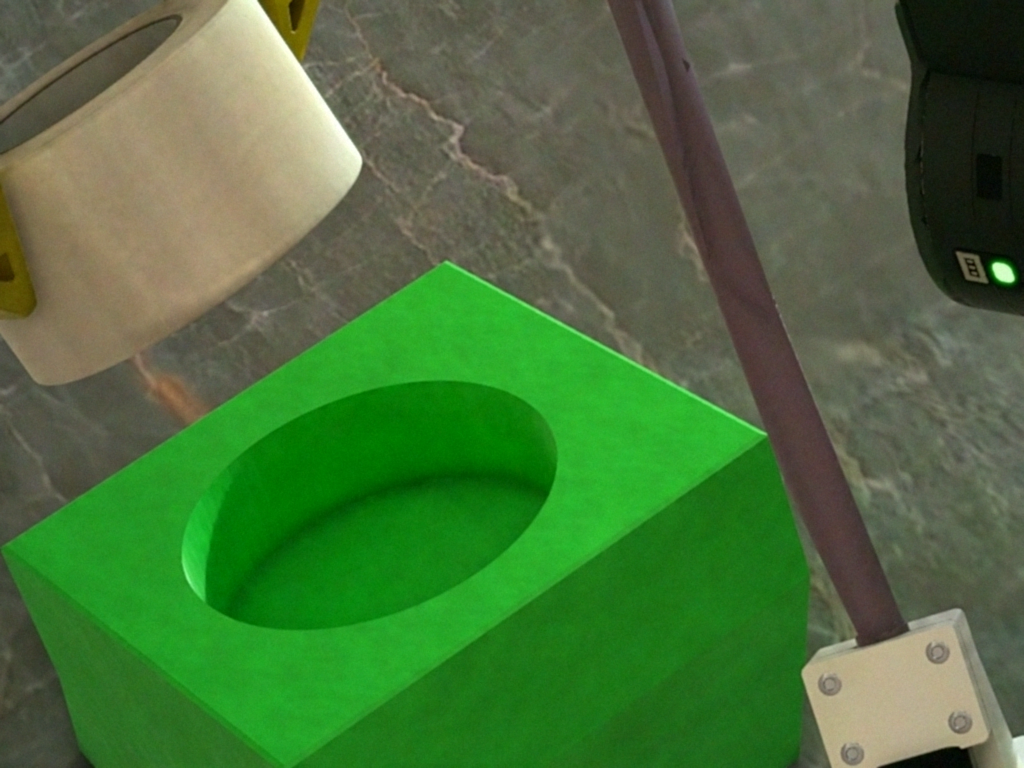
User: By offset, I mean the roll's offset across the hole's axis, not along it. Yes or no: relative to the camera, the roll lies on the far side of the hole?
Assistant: Yes
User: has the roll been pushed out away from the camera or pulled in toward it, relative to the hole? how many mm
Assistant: pushed out away from the camera, 17 mm
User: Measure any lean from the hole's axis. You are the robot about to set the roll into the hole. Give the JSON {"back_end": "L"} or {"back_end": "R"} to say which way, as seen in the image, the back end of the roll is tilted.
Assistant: {"back_end": "L"}
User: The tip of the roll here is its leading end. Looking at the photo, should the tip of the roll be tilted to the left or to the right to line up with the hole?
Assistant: To the left.
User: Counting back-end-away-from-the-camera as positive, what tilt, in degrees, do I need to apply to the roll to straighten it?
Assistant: -17 degrees
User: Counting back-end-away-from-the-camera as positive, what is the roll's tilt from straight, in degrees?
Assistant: 17 degrees
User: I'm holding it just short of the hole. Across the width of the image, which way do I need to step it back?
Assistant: To the right.
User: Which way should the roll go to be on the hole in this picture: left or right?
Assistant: right
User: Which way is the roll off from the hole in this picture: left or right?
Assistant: left
